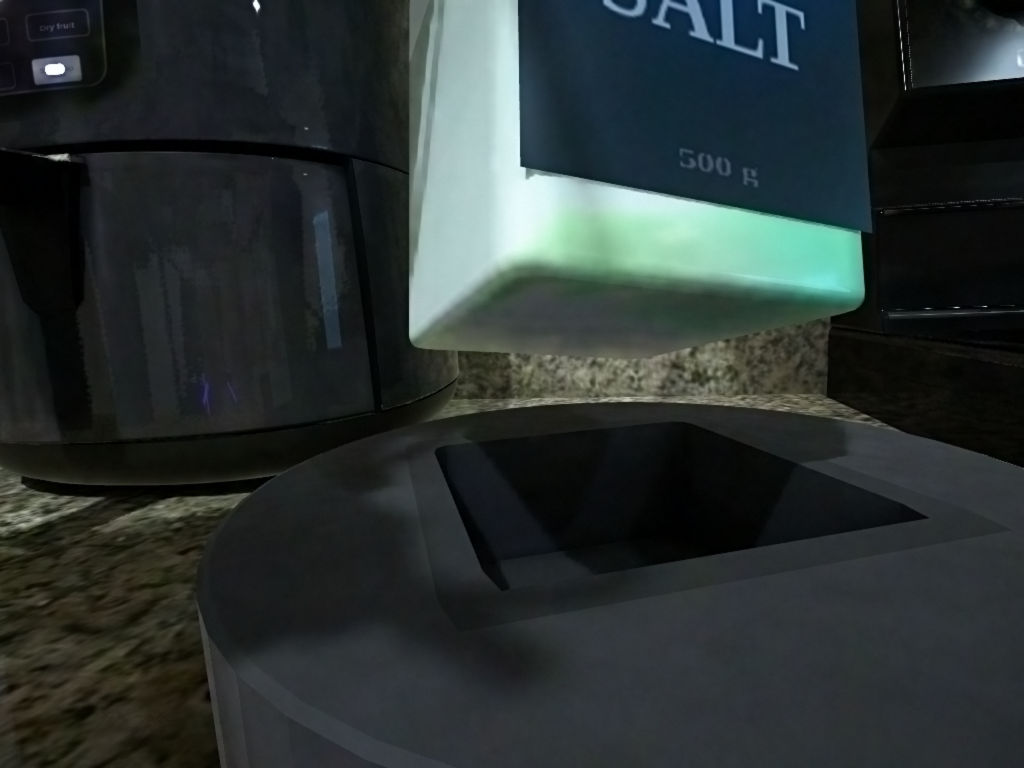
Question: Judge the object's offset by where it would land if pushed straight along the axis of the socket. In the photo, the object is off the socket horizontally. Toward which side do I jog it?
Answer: The right side
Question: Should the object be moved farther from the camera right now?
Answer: No
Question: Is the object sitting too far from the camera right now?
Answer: Yes
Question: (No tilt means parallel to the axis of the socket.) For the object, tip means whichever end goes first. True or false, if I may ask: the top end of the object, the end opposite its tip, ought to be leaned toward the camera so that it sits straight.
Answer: True
